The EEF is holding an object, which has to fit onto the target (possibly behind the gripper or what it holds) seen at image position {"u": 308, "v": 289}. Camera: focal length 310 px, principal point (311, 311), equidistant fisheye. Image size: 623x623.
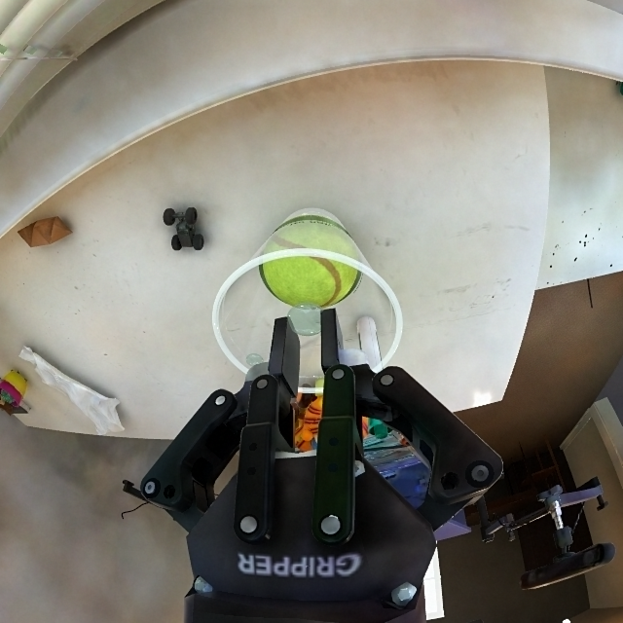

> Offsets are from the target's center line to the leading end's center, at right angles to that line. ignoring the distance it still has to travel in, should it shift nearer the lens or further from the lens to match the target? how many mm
further from the lens, 4 mm
